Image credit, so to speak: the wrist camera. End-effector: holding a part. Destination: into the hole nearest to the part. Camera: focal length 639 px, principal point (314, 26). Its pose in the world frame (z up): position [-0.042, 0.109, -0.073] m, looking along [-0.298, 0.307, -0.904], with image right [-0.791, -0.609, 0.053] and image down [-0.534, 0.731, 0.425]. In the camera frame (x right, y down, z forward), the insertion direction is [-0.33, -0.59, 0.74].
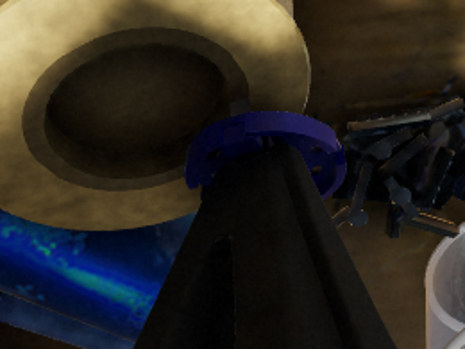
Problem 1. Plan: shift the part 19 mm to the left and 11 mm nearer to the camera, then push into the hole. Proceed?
Not yet. Swing the part's rear end 15° to the right and 7° nearer to the camera, pivoting on its leading end. Then make that move, and guide it straight in.
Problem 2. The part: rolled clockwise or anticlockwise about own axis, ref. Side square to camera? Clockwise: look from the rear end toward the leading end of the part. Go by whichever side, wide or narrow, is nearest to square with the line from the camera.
anticlockwise
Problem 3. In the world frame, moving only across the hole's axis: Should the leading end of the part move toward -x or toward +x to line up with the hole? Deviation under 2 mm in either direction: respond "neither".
+x
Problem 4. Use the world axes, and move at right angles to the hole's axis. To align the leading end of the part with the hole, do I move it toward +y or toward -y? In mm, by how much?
+y, 5 mm
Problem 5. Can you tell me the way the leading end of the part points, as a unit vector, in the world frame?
[0.24, -0.27, -0.93]
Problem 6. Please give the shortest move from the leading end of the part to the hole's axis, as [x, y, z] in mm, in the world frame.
[19.9, 5.5, 7.5]
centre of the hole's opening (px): (142, 116)
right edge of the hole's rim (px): (230, 89)
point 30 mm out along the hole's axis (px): (172, 277)
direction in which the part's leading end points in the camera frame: [-0.07, -0.72, 0.69]
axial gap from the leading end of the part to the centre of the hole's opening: 2 mm
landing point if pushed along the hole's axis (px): (262, 127)
